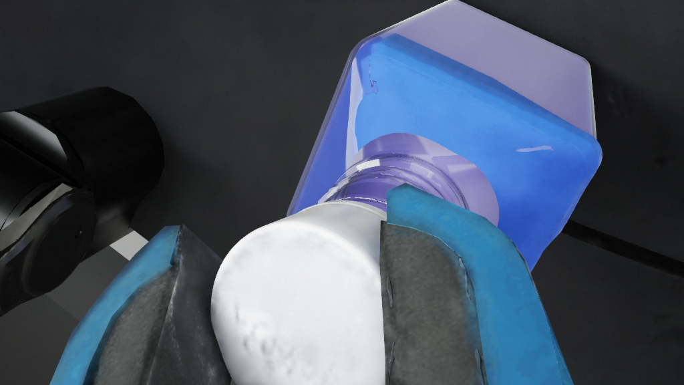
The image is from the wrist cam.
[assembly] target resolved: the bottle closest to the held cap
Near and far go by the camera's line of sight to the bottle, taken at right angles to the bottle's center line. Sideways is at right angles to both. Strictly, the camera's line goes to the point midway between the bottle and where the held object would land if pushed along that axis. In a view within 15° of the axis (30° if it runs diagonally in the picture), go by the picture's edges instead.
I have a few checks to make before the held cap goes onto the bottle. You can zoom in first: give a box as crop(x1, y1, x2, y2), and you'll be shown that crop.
crop(190, 65, 510, 385)
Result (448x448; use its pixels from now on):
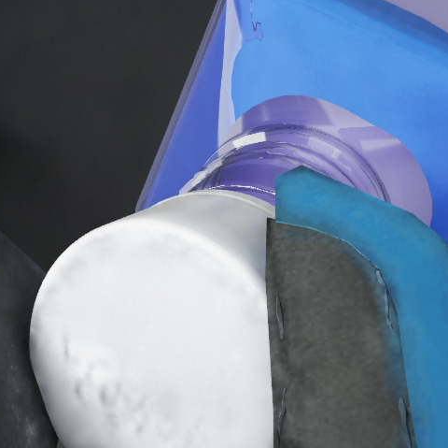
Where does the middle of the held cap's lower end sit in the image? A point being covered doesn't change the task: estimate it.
(220, 320)
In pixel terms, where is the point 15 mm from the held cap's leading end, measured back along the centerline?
(177, 349)
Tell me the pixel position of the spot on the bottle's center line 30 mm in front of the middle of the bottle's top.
(180, 377)
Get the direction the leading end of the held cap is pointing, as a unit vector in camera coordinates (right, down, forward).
[0.41, -0.12, 0.90]
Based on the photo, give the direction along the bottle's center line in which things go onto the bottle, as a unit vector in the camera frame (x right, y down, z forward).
[0.33, -0.34, 0.88]
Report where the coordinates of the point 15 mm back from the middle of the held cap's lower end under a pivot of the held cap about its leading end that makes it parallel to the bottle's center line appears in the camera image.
(186, 372)
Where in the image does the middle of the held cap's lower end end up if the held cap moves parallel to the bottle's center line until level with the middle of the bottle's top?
(240, 291)
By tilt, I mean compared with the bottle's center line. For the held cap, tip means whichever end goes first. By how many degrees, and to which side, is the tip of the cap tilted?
11° to the right
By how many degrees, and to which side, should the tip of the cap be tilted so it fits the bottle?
11° to the left
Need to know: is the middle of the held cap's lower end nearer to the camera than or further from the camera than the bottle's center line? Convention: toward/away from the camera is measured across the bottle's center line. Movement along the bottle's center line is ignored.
Further
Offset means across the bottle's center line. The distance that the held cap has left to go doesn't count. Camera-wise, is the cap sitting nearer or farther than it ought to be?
farther
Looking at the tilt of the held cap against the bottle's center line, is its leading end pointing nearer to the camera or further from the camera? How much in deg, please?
8° further
